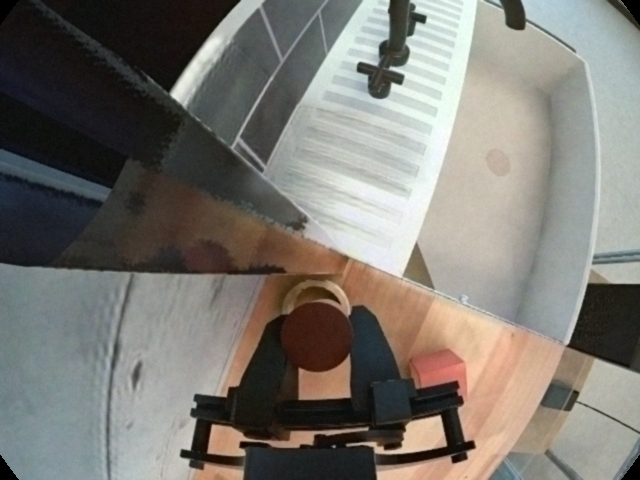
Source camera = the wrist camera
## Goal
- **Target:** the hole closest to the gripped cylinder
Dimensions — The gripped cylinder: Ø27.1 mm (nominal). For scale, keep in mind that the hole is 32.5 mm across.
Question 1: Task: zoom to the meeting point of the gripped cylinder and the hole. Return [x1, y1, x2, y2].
[250, 260, 390, 400]
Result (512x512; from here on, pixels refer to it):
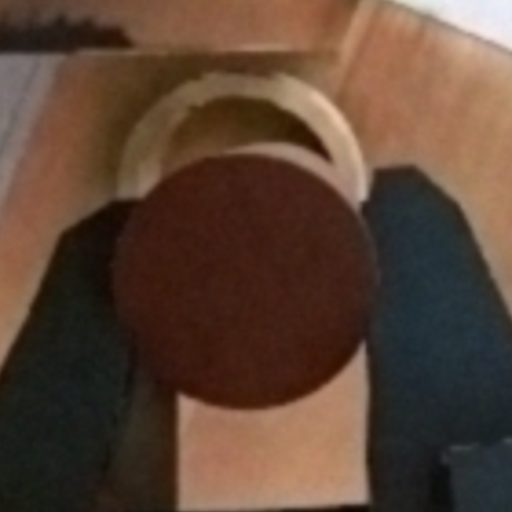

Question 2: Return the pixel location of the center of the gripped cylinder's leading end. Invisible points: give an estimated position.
(271, 230)

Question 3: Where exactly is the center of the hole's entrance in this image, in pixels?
(236, 196)

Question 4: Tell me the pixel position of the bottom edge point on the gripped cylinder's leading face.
(271, 316)

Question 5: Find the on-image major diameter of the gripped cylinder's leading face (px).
178

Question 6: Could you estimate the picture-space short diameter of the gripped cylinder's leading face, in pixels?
173

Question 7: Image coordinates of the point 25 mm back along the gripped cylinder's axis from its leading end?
(260, 251)

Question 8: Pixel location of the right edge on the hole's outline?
(338, 198)

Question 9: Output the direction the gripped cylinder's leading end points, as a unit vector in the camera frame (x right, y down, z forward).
[0.07, 0.20, 0.98]

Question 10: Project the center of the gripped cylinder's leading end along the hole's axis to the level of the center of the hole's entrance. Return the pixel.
(278, 218)

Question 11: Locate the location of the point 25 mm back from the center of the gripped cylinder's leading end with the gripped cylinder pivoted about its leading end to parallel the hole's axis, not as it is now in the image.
(249, 270)

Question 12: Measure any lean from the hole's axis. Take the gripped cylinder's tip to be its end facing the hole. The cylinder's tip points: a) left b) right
a

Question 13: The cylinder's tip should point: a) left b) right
b

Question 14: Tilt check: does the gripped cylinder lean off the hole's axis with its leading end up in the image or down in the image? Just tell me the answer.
Down

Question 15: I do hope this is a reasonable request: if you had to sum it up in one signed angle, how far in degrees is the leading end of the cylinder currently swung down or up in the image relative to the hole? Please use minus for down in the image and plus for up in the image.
-6°

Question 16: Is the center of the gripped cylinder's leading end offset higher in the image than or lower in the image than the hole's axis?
Lower
